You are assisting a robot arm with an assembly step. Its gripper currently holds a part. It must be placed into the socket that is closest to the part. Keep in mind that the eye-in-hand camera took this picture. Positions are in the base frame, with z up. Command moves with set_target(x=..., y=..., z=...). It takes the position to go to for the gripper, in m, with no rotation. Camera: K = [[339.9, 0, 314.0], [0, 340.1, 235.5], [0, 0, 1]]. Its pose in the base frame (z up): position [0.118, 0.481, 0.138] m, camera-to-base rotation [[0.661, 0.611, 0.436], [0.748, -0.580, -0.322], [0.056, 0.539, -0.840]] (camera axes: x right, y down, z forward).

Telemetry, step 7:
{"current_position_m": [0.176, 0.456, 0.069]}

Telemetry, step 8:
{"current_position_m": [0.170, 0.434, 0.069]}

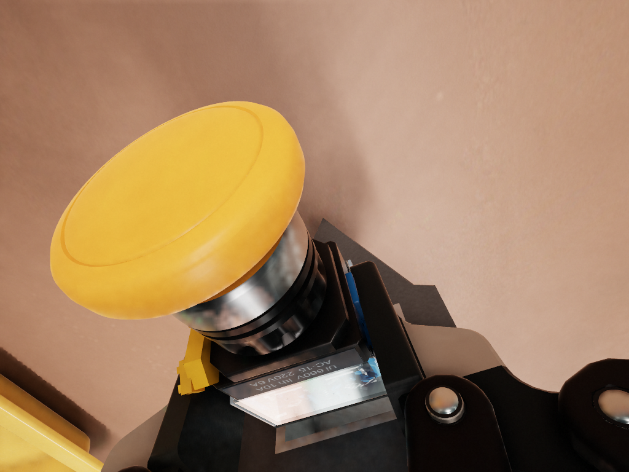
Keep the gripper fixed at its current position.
set_target(x=0.170, y=0.434, z=0.069)
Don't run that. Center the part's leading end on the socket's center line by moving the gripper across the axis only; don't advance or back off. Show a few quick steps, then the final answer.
Now at [0.170, 0.434, 0.069]
Move by [0.001, 0.002, -0.001]
x: 0.170 + 0.001 = 0.171
y: 0.434 + 0.002 = 0.436
z: 0.069 - 0.001 = 0.068
So: set_target(x=0.171, y=0.436, z=0.068)
